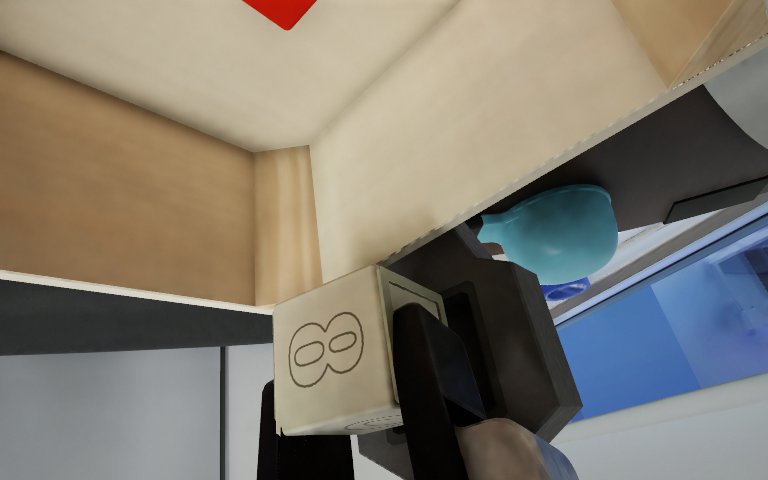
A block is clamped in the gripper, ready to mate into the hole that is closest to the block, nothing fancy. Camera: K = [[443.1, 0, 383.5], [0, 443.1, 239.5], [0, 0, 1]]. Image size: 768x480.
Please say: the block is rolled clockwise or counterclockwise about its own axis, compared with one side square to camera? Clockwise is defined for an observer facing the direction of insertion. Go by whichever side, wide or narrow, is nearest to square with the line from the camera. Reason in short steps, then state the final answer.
Across its leading end, its midline runs from (392, 311) to (411, 423)
Square to the camera, that would run from (412, 308) to (389, 423)
So it's rolled about 25° counterclockwise
So: Counterclockwise

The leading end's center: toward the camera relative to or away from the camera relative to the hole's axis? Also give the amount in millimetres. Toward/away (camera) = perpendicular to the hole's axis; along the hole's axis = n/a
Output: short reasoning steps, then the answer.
Leading end at (401, 364), hole at (429, 363)
Gap along the axis ≈ 15.3 mm
Pushed straight in, it lands at (435, 367)
Its miss has a component of 6.1 px toward the camera
Scale that way ≈ 2.96 px/mm
Offset = 6.1 / 2.96 = 2.1 mm
So: Toward, 2.1 mm

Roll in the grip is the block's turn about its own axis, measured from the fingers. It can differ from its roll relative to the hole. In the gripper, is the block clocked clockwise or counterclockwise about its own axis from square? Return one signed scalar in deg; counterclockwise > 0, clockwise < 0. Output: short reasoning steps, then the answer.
Across its leading end, its midline runs from (392, 311) to (411, 423)
Square in the fingers, that would run from (385, 314) to (419, 420)
So it's rolled about 10° clockwise
So: -10

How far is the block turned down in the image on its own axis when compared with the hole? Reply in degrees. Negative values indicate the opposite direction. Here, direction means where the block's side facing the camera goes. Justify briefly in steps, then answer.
Across its leading end, its midline runs from (392, 311) to (411, 423)
Matched to the hole, that would run from (392, 311) to (411, 423)
So it's rolled about 0°
So: 0

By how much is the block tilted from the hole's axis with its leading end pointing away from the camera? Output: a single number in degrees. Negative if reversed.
7

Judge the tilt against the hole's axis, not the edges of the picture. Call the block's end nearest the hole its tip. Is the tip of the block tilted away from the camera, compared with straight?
Yes
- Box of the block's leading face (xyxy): [347, 292, 469, 435]
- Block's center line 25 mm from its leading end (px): (340, 350)
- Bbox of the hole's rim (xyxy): [376, 289, 498, 435]
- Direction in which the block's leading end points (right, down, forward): [0.54, 0.33, 0.77]
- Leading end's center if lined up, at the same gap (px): (395, 359)
